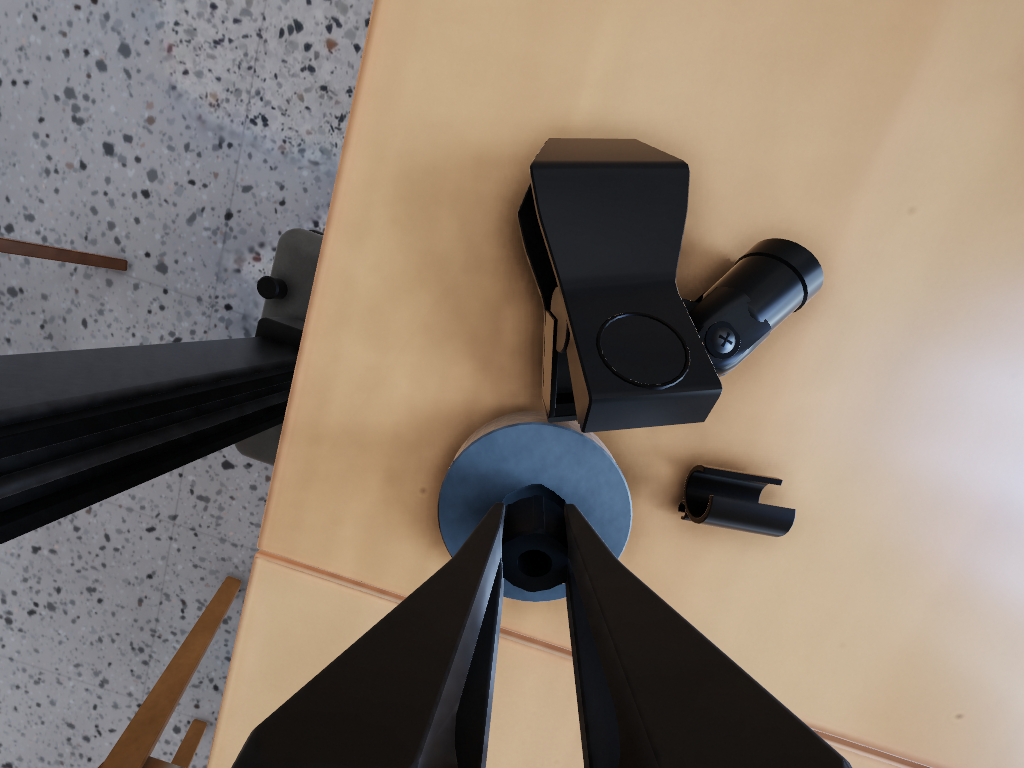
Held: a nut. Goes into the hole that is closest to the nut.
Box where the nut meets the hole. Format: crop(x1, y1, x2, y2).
crop(440, 420, 610, 590)
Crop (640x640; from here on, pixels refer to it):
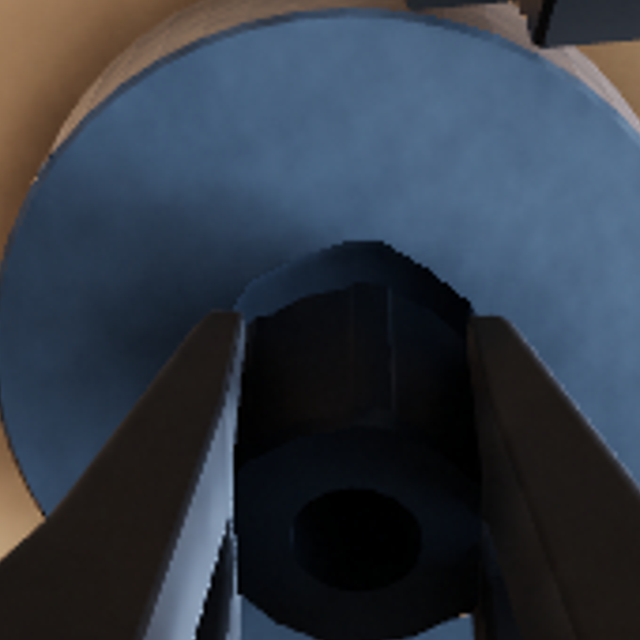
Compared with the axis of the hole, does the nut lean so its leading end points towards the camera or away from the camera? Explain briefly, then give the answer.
Leading end at (355, 386)
10 mm back along its center line: (355, 479)
If it were straight, that would be at (357, 459)
The difference has a component of 20.9 px away from the camera
At about 12.27 px/mm, that's 20.9 / 12.27 = 1.7 mm
Its back end leans asin(1.7 / 10) = 10° that way, so its leading end points towards the camera
So: towards
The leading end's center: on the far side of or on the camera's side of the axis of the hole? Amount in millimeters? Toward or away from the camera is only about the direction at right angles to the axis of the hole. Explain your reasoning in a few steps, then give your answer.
Leading end at (355, 386), hole at (353, 365)
Gap along the axis ≈ 6.7 mm
Pushed straight in, it lands at (354, 344)
Its miss has a component of 20.5 px towards the camera
Scale that way ≈ 10.78 px/mm
Offset = 20.5 / 10.78 = 1.9 mm
So: camera's side, 1.9 mm
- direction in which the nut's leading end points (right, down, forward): [0.05, -0.34, 0.94]
